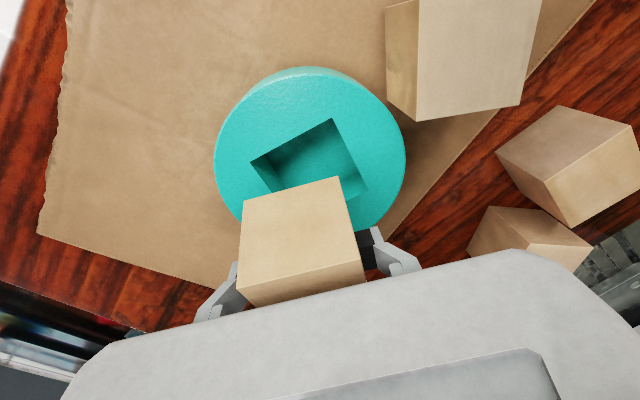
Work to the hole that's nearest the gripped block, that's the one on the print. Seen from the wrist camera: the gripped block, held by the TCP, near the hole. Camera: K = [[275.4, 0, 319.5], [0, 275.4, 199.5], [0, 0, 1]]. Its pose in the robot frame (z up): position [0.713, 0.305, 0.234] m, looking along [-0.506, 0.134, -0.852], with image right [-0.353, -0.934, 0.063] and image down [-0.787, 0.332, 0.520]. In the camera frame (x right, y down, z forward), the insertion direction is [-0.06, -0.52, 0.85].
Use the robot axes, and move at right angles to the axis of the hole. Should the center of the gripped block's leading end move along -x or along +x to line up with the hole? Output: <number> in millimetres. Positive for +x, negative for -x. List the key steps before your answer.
Move right ≈ 7.2 mm, along [-0.34, -0.94, 0.00]
Move farther from the camera ≈ -20.6 mm, along [-0.94, 0.34, 0.00]
x: 7.2 × -0.34 + -20.6 × -0.94 = 16.9 mm
Answer: 16.9

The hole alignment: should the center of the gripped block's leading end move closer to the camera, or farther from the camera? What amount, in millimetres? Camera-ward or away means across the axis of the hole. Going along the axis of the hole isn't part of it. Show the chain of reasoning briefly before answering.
Leading end at x=303, y=216, hole at x=311, y=176
Gap along the axis ≈ 19.2 mm
Pushed straight in, it lands at x=302, y=202
Its miss has a component of 24.9 px farther from the camera
Scale that way ≈ 1.21 px/mm
Offset = 24.9 / 1.21 = 20.6 mm
Answer: Closer, 20.6 mm

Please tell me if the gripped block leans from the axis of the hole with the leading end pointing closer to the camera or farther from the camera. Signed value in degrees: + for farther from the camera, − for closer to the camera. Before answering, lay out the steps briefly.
Leading end at x=303, y=216
50 mm back along its center line: x=311, y=284
If it were straight, that would be at x=304, y=271
The difference has a component of 16.4 px farther from the camera
At about 1.3 px/mm, that's 16.4 / 1.3 = 12.6 mm
Its rear end leans asin(12.6 / 50) = 15° that way, so its leading end points closer to the camera
Answer: -15

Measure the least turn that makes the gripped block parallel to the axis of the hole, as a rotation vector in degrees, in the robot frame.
[1, 15, 0]

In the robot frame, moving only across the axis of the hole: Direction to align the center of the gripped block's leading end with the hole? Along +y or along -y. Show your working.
Move right ≈ 7.2 mm, along [-0.34, -0.94, 0.00]
Move farther from the camera ≈ -20.6 mm, along [-0.94, 0.34, 0.00]
y: 7.2 × -0.94 + -20.6 × 0.34 = -13.8 mm
Answer: -y

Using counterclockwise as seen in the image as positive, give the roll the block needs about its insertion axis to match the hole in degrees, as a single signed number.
13

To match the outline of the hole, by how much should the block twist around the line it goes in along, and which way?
Anticlockwise, 13°.

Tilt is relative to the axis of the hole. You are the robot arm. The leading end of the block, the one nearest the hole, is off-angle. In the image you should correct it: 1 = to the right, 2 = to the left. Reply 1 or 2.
1

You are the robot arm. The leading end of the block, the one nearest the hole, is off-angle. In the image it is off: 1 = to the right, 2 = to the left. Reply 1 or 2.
2

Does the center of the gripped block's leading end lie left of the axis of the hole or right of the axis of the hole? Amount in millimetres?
Left, 7.2 mm

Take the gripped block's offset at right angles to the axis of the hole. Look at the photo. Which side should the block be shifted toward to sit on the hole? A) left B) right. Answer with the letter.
B

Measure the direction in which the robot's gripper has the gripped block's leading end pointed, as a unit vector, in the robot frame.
[0.26, -0.02, -0.96]

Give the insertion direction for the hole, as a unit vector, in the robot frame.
[0.00, 0.00, -1.00]

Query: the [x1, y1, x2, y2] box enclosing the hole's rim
[249, 117, 368, 225]

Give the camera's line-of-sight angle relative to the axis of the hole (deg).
27°

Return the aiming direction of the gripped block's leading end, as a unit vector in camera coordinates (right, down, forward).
[-0.13, -0.71, 0.69]

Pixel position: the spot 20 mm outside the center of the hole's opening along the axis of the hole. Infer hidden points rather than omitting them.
x=312, y=190
